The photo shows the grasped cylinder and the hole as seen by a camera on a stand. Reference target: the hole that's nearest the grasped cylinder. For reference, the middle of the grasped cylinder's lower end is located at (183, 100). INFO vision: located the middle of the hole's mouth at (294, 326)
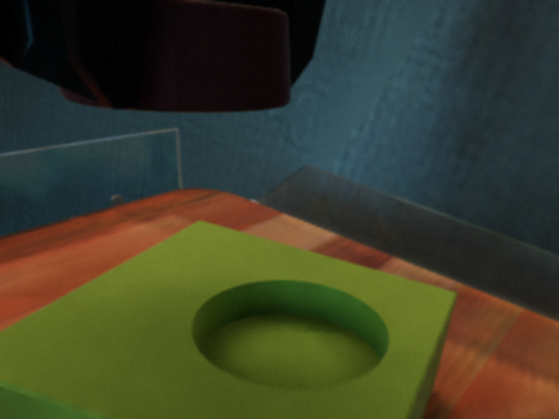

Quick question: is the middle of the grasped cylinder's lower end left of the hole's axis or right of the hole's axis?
left
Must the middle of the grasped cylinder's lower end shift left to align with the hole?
no
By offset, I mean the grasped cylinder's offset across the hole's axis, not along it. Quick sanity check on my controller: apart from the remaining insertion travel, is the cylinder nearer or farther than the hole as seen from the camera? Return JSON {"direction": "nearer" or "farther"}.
{"direction": "farther"}
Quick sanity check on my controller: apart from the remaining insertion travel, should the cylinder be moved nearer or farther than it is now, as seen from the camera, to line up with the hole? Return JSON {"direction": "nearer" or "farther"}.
{"direction": "nearer"}
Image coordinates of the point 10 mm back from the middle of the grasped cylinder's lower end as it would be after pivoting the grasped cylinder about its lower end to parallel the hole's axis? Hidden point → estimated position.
(182, 44)
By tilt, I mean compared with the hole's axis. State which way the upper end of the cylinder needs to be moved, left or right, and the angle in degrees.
Right, 6 degrees
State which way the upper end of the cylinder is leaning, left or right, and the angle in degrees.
Left, 6 degrees
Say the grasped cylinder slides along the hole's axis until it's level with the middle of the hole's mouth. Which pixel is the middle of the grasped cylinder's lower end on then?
(187, 285)
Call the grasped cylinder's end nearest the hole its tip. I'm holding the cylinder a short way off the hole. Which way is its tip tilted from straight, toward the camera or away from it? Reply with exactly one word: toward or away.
toward
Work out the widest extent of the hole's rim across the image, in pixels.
198
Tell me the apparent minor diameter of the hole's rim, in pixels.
108
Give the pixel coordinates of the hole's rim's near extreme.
(301, 388)
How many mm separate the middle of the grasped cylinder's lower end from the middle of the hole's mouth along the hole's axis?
41.3 mm
